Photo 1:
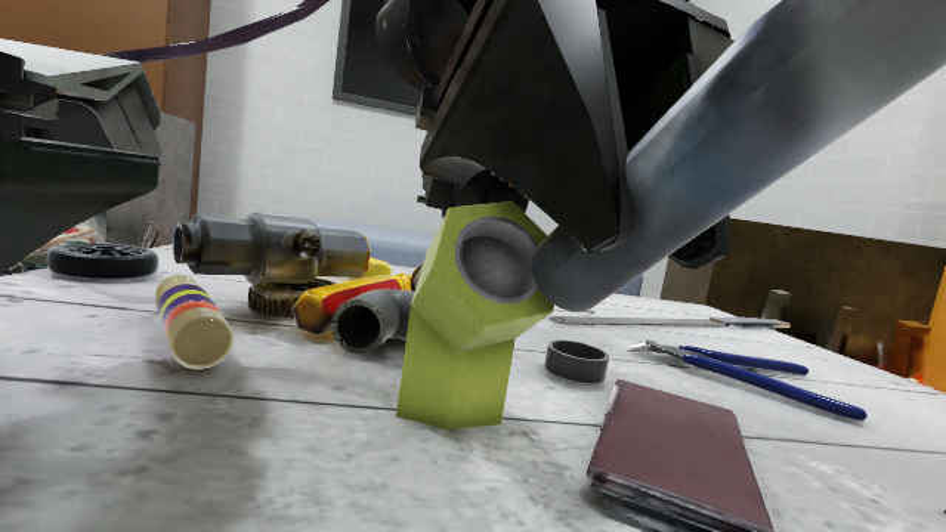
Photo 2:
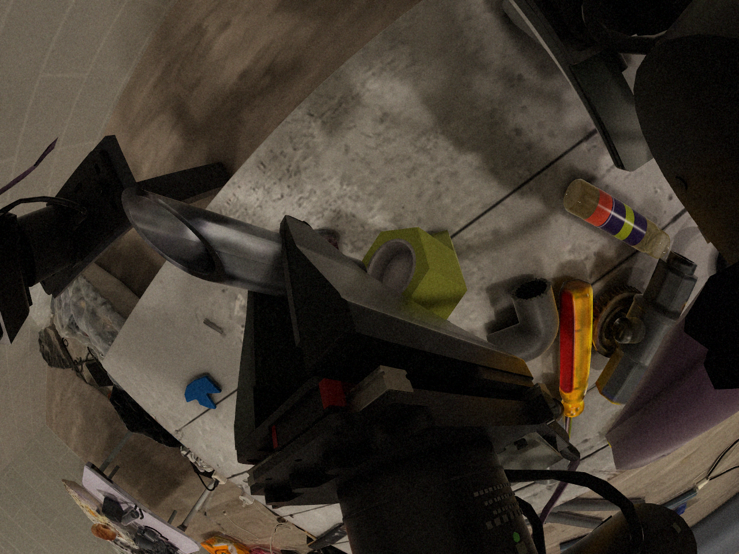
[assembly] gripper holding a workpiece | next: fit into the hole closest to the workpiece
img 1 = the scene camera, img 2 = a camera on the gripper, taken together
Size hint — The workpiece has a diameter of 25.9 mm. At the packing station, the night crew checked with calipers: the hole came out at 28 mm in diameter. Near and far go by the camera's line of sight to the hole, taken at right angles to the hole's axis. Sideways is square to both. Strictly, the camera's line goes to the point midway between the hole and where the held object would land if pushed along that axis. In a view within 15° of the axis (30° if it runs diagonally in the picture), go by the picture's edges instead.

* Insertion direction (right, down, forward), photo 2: [0.69, 0.31, 0.65]
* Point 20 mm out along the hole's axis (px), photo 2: (358, 254)
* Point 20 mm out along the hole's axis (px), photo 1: (526, 228)
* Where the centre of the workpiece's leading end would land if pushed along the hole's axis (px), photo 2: (357, 287)
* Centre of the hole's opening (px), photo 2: (389, 269)
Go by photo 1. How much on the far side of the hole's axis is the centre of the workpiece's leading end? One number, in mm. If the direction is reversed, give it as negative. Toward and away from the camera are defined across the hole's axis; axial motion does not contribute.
9.5
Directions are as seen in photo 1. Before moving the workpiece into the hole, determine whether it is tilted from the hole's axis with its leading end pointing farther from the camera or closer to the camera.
Closer
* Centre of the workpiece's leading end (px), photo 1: (566, 275)
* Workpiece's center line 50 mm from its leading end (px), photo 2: (258, 259)
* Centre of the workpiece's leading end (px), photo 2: (349, 283)
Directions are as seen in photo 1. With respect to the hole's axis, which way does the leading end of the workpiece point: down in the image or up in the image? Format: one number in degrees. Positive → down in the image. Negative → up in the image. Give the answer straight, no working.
0
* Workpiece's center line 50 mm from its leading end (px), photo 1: (681, 177)
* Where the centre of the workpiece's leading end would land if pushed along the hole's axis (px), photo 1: (557, 282)
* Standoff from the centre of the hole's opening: 5.8 mm
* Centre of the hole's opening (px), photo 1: (501, 258)
